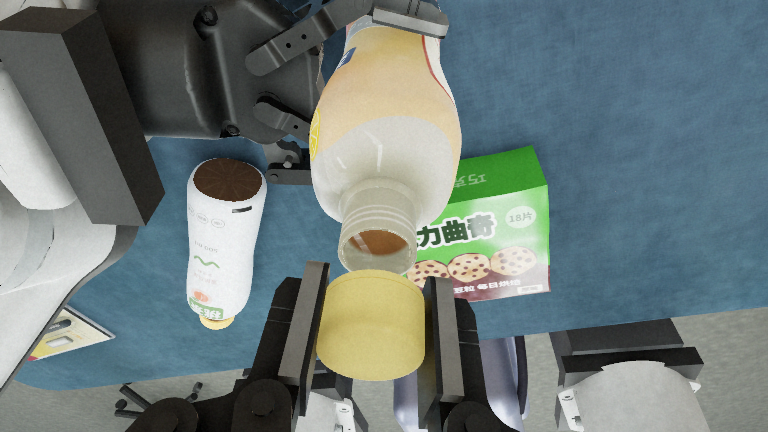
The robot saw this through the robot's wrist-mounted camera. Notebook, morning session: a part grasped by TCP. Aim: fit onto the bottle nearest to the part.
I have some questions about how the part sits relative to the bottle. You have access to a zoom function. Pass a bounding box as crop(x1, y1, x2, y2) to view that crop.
crop(280, 180, 510, 410)
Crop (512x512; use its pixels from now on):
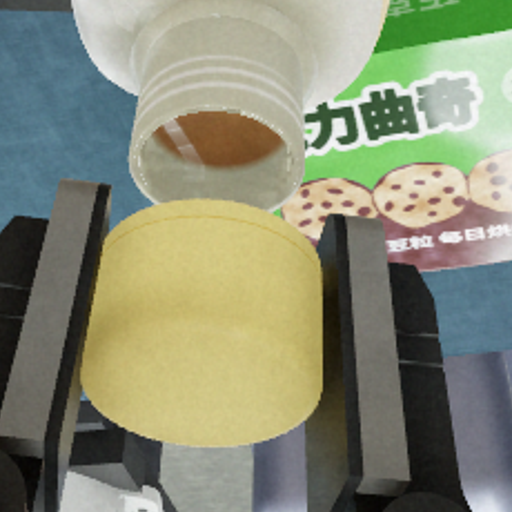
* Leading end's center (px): (209, 269)
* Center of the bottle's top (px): (216, 167)
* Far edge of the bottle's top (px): (212, 223)
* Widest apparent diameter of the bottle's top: 177 px
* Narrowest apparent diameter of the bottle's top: 118 px
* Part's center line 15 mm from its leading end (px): (202, 367)
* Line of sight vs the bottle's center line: 48 deg
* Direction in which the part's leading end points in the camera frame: [0.05, -0.68, 0.73]
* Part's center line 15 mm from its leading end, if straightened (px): (203, 367)
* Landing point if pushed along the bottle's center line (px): (215, 190)
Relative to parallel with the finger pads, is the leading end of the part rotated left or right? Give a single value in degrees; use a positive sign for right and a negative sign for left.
0
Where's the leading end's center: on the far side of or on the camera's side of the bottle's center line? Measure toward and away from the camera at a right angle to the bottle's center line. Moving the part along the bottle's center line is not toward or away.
Far side
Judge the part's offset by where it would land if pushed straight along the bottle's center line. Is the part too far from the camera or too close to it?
Too far from the camera, by 5.0 mm.
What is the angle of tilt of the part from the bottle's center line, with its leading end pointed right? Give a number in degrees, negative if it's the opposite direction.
0
